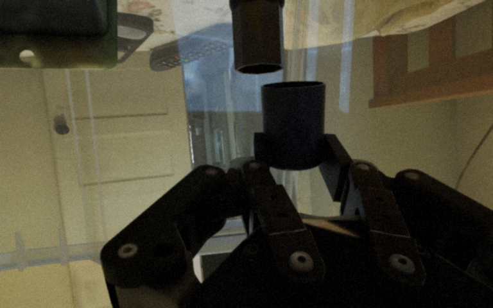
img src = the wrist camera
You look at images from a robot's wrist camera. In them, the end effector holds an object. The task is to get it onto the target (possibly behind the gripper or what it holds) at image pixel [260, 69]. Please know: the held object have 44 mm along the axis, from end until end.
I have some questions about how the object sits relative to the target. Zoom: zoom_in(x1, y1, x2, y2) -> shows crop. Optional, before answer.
zoom_in(190, 0, 390, 200)
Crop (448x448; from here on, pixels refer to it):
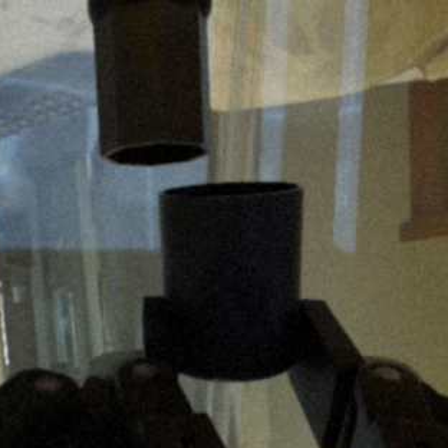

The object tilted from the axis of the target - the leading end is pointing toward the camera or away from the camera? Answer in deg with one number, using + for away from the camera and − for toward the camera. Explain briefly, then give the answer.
If it were straight, the object would be seen about 81° from end-on
It's seen about 96° from end-on
Its rear end leans 96 - 81 = 15° away from the camera, so its leading end points toward the camera
Answer: -15

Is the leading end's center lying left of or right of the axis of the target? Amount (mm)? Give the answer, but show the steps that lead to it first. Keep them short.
Leading end at (229, 188), target at (156, 155)
Gap along the axis ≈ 11.5 mm
Pushed straight on, it lands at (227, 140)
Its miss has a component of 71.5 px right
Scale that way ≈ 4.06 px/mm
Offset = 71.5 / 4.06 = 17.6 mm
Answer: 17.6 mm right

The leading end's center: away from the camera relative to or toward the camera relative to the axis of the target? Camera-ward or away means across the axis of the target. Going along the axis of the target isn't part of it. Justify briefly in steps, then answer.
Leading end at (229, 188), target at (156, 155)
Gap along the axis ≈ 11.5 mm
Pushed straight on, it lands at (227, 140)
Its miss has a component of 9.4 px toward the camera
Scale that way ≈ 0.89 px/mm
Offset = 9.4 / 0.89 = 10.6 mm
Answer: Toward

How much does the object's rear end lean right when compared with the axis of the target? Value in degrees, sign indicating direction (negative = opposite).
-1

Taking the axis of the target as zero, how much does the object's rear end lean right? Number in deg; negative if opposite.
-1
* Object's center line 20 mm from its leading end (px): (230, 270)
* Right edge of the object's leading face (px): (303, 184)
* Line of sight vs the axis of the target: 78°
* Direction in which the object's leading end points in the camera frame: [-0.06, -0.95, -0.32]
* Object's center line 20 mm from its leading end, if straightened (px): (233, 272)
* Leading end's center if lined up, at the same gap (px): (158, 200)
